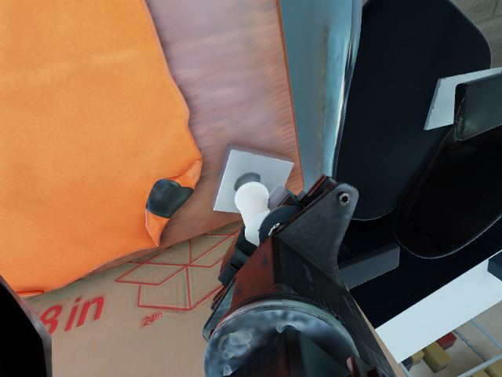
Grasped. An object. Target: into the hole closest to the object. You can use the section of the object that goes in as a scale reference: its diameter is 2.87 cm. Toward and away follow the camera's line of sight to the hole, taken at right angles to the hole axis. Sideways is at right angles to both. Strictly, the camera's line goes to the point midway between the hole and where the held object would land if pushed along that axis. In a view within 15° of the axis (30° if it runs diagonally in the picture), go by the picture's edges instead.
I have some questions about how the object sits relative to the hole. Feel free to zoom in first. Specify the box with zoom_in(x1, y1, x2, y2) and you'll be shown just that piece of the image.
zoom_in(200, 140, 300, 240)
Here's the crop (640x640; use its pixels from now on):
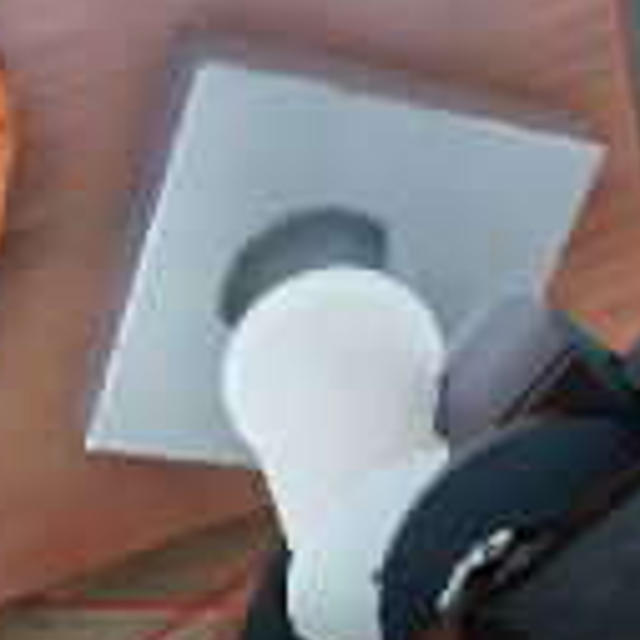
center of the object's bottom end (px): (331, 367)
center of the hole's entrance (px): (316, 297)
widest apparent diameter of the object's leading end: 222 px
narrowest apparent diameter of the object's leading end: 193 px
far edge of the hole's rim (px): (355, 368)
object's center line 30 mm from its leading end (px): (389, 483)
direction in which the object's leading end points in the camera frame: [-0.21, -0.40, 0.89]
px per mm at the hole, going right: 6.8
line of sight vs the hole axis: 33°
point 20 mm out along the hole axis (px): (356, 367)
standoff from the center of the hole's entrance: 27.3 mm
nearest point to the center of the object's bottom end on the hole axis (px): (372, 395)
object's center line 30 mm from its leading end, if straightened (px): (406, 505)
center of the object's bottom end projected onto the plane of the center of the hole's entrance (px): (279, 270)
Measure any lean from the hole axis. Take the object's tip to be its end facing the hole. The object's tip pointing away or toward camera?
away
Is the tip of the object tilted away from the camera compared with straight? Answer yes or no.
yes
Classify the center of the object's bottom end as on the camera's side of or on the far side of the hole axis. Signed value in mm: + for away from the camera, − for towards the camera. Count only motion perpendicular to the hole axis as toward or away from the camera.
-7.3
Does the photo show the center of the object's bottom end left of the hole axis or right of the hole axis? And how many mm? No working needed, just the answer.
left, 2.8 mm
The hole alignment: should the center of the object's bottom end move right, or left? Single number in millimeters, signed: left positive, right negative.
-2.8
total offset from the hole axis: 7.8 mm
